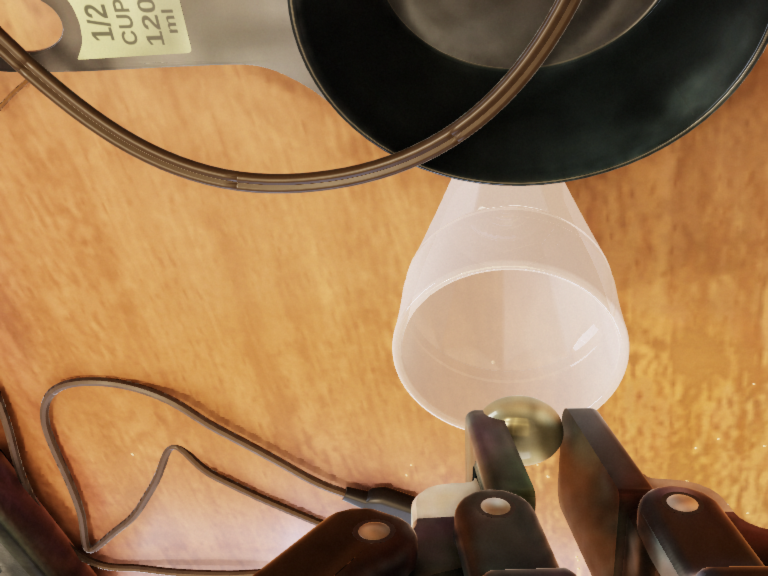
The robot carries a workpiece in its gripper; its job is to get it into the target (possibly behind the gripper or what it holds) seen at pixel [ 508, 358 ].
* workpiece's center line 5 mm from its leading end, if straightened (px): [519, 436]
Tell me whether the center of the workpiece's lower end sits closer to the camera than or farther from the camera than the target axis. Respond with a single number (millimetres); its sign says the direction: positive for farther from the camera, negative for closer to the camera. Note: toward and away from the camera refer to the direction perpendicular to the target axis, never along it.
1
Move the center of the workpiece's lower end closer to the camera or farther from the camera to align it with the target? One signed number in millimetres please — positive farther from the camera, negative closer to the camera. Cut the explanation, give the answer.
-1
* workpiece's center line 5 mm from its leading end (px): [519, 437]
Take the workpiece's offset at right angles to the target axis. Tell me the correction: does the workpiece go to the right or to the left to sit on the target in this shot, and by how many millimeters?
To the left, 2 millimeters
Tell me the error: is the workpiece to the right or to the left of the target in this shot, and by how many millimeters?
To the right, 2 millimeters
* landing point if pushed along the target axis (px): [517, 360]
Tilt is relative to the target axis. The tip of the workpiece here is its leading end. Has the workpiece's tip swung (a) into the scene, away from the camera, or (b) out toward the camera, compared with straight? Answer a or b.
b
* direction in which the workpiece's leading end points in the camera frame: [0.13, -0.66, 0.74]
